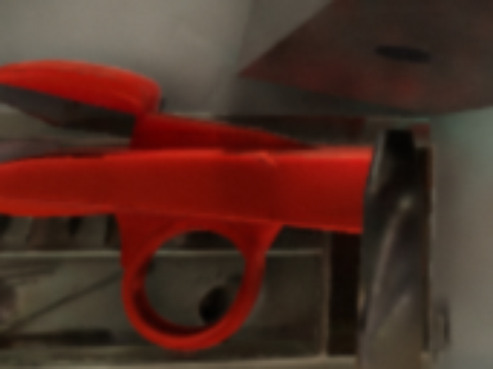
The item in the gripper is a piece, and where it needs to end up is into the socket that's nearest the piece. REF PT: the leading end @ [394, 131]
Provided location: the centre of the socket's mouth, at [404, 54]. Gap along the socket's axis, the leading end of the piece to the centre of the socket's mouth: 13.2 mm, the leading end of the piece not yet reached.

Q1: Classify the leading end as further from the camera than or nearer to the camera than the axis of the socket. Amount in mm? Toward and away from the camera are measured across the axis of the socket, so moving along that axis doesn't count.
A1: Hard to tell from this view: somewhere between 2.0 mm nearer and 8.0 mm further. I'd look again from closer, or from another side.
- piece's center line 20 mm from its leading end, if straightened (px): [375, 258]
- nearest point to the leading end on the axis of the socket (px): [393, 130]
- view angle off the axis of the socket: 77°
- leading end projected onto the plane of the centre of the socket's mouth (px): [406, 56]
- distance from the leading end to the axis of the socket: 1.5 mm
